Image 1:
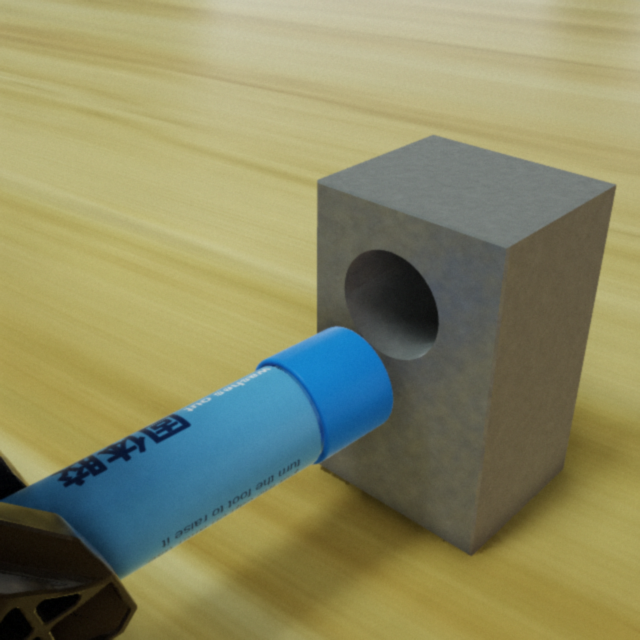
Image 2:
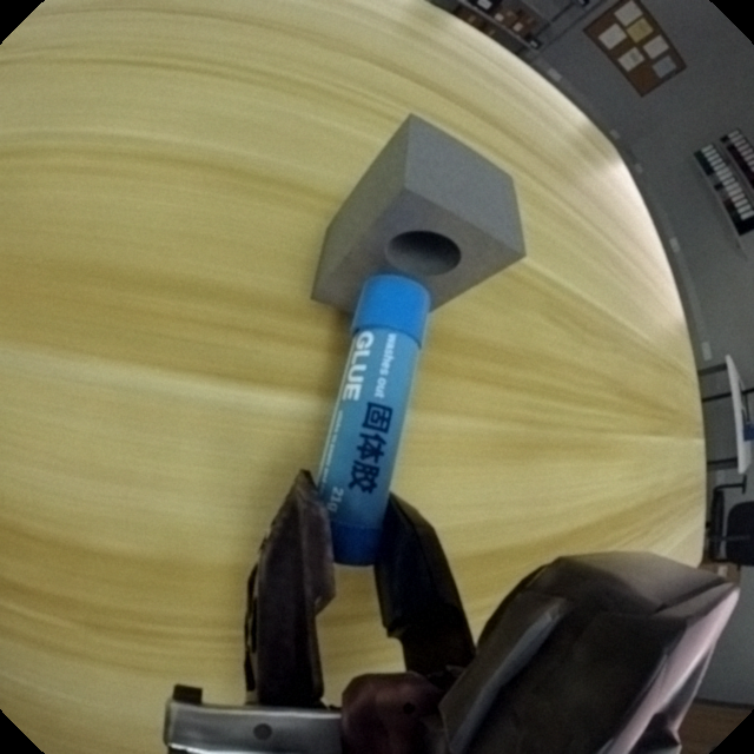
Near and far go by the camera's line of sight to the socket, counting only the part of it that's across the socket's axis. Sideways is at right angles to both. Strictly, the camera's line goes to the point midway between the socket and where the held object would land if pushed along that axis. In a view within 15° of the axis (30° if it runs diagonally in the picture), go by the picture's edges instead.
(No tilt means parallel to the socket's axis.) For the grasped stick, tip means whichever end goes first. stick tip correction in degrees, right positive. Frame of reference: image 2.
-7

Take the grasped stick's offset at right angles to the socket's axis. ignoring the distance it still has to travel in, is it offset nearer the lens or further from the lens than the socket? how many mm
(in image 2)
further from the lens, 13 mm

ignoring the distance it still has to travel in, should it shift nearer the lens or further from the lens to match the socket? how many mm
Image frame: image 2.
nearer the lens, 13 mm

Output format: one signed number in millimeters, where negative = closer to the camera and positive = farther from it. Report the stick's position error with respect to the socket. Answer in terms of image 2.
13

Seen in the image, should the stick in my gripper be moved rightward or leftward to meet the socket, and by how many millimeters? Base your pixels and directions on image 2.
Rightward, 9 mm

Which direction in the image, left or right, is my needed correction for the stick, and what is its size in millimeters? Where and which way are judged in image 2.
Right, 9 mm

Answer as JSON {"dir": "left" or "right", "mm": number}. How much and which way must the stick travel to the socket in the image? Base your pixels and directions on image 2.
{"dir": "right", "mm": 9}
